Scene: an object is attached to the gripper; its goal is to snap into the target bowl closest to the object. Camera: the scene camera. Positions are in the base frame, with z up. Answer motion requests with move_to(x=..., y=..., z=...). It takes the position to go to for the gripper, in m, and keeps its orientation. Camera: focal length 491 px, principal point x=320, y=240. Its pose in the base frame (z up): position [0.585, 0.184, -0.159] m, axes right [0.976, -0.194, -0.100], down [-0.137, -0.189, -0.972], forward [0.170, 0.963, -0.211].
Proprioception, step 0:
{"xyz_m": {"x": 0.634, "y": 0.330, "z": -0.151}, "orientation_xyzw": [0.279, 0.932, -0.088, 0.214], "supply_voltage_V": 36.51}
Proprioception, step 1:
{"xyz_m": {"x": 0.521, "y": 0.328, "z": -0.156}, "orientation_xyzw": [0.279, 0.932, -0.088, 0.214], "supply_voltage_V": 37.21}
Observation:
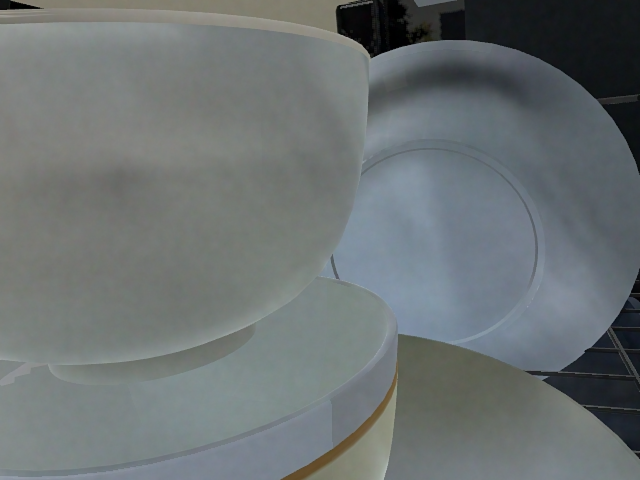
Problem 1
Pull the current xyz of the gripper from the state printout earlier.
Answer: {"x": 0.521, "y": 0.328, "z": -0.156}
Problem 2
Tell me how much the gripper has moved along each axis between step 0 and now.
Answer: {"x": -0.113, "y": -0.002, "z": -0.005}
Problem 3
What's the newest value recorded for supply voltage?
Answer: 37.21 V
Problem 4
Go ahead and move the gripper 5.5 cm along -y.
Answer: move_to(x=0.521, y=0.273, z=-0.156)
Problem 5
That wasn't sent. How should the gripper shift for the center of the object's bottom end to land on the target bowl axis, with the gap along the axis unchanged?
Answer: move_to(x=0.526, y=0.334, z=-0.156)
